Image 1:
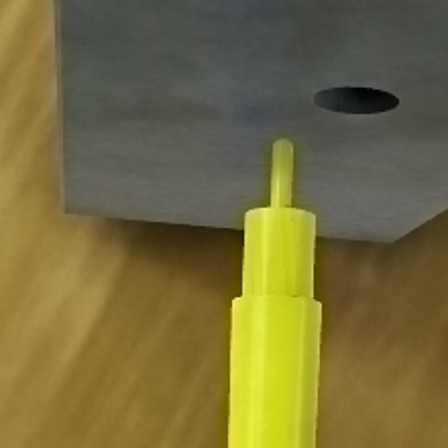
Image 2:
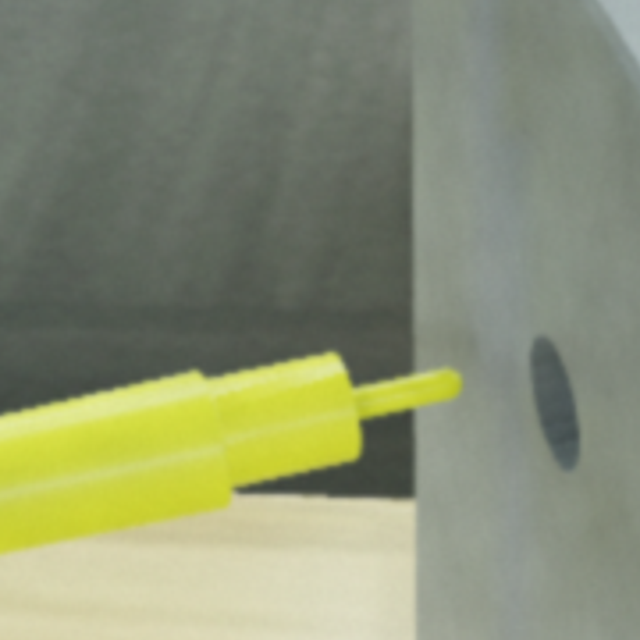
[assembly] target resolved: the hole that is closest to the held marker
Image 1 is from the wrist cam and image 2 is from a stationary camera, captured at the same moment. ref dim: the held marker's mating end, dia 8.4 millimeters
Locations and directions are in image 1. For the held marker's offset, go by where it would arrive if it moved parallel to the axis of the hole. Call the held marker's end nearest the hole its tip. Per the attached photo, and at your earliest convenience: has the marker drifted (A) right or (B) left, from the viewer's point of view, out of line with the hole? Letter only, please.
B
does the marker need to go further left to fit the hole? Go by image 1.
no
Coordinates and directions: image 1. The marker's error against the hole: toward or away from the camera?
Away
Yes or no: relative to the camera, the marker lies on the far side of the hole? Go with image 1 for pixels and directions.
Yes
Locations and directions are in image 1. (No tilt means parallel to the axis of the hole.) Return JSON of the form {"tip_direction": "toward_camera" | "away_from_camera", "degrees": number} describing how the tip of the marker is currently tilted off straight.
{"tip_direction": "away_from_camera", "degrees": 1.6}
